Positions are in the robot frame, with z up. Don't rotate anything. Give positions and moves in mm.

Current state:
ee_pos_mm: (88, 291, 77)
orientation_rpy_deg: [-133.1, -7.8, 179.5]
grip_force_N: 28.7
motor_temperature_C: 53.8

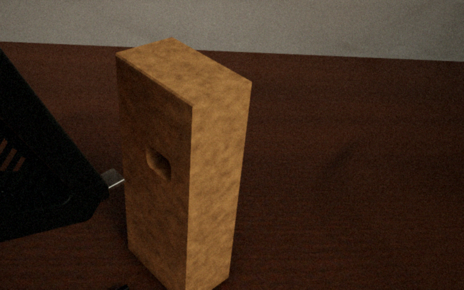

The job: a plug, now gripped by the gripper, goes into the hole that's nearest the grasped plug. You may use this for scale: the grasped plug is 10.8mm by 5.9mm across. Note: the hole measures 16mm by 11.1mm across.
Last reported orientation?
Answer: [-133.1, -7.8, 179.5]
